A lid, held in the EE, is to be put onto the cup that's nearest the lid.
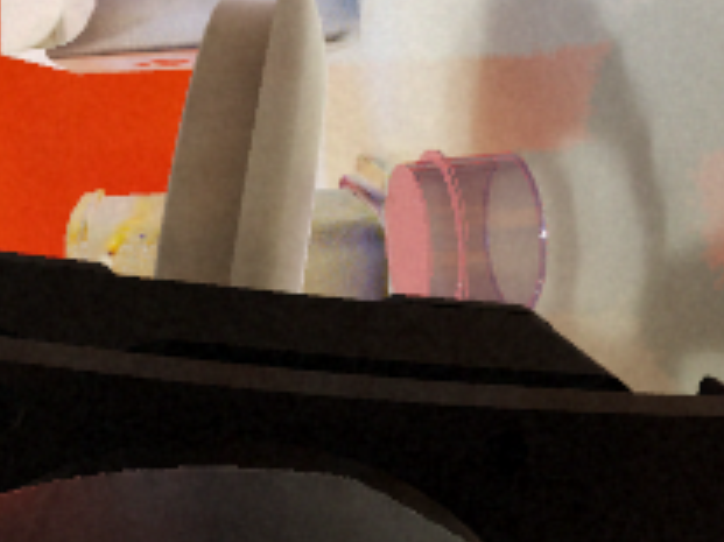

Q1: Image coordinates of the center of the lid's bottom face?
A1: (295, 272)
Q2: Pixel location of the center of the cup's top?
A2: (404, 243)
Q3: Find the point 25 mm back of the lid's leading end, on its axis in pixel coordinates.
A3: (192, 256)
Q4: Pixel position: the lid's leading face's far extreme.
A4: (289, 274)
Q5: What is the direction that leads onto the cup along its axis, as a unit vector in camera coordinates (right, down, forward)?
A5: [0.99, -0.07, 0.11]
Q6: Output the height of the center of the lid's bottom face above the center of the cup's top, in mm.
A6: 28 mm
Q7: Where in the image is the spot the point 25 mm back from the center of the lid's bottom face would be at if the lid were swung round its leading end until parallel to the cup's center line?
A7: (191, 279)
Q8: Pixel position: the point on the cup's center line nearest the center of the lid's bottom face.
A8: (292, 252)
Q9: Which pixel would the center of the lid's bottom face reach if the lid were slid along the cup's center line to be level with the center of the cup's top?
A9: (409, 262)
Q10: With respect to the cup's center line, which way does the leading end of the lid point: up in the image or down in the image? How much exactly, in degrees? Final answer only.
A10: down, 13 deg
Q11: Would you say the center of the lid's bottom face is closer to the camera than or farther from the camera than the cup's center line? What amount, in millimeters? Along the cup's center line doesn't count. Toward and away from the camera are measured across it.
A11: Unclear from this view: probably between 7 mm closer and 8 mm farther. A closer look or another angle would help.
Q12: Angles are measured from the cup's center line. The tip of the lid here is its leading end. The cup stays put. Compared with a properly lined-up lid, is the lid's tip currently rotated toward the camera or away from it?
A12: The tip is rotated 6° toward the camera.
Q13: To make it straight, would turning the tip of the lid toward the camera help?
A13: No
